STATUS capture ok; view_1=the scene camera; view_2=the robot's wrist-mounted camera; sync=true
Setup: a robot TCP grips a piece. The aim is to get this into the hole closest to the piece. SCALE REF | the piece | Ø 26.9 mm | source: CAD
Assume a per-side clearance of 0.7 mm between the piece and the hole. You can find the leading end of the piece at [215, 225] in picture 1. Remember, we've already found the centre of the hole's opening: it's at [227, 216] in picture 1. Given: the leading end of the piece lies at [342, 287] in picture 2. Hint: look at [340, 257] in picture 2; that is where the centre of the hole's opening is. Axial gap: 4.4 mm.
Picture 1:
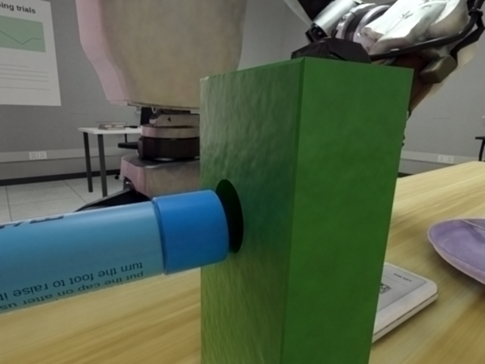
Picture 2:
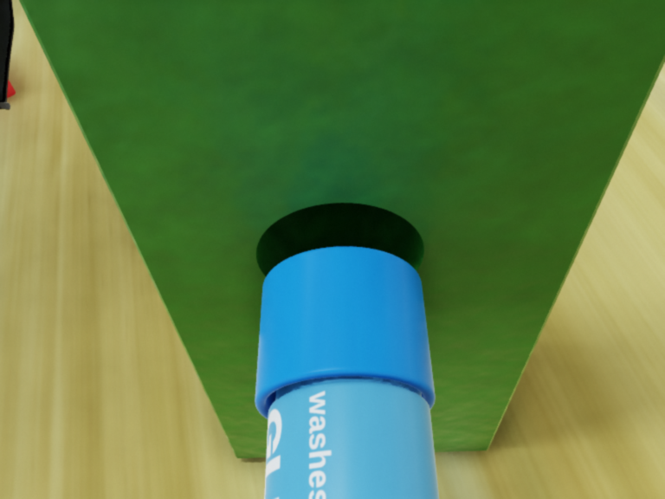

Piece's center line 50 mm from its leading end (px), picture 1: [58, 256]
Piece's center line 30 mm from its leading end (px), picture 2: [346, 471]
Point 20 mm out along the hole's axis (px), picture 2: [343, 364]
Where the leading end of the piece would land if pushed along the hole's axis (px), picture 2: [341, 266]
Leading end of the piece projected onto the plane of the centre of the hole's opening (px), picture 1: [227, 223]

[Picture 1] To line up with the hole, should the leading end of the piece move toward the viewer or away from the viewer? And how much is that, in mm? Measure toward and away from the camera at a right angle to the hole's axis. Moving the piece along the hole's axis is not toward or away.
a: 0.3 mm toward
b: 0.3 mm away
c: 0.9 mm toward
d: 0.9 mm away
c

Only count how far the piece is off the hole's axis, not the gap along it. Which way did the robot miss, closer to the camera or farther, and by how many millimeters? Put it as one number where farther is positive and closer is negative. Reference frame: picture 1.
+0.9 mm

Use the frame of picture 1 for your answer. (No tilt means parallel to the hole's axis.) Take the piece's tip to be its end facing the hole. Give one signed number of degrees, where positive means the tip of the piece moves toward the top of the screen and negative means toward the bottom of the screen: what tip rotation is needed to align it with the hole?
-2.9

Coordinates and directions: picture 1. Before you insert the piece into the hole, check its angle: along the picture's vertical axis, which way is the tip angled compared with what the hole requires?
Up
